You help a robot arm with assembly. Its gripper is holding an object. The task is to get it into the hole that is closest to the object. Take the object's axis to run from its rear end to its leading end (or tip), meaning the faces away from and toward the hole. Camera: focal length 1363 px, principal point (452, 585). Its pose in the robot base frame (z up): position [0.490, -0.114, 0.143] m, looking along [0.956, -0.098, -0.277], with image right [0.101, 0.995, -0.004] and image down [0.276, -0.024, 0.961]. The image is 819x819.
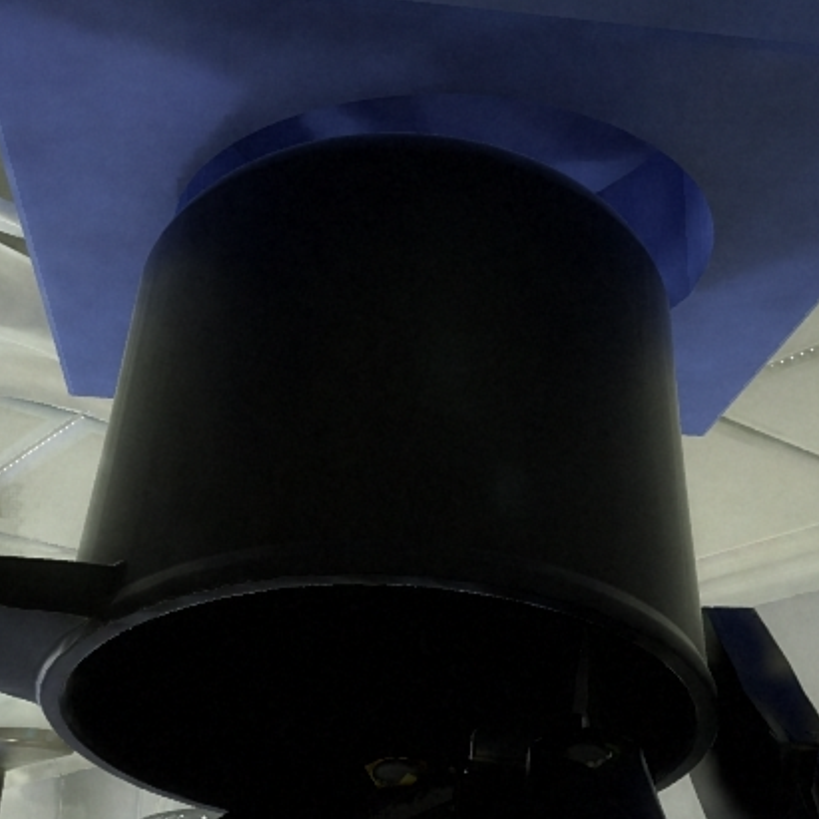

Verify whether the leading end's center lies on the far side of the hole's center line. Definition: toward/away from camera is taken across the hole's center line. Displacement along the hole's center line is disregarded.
no

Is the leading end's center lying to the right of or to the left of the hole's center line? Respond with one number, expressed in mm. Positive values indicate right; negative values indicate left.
-5

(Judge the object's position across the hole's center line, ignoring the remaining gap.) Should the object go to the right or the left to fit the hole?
It should go to the right.

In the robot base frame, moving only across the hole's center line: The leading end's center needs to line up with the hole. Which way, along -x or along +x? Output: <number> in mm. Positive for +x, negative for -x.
2

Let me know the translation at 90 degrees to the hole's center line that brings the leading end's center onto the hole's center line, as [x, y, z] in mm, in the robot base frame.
[1.7, 5.2, 0.0]

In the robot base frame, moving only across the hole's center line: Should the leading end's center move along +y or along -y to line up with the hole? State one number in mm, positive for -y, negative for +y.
-5

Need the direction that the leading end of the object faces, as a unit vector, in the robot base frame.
[0.22, -0.02, -0.98]

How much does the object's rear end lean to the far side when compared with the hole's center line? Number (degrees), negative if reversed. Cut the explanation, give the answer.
-13

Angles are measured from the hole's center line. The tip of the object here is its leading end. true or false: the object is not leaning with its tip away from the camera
false

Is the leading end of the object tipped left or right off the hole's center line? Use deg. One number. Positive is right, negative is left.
1
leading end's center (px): (404, 313)
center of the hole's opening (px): (444, 260)
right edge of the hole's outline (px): (710, 264)
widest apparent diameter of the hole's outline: 540 px
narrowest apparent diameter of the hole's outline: 278 px
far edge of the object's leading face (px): (405, 454)
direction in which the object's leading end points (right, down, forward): [0.01, -0.88, 0.48]
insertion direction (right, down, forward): [0.00, -0.96, 0.28]
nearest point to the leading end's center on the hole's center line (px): (443, 318)
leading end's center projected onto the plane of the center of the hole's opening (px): (405, 255)
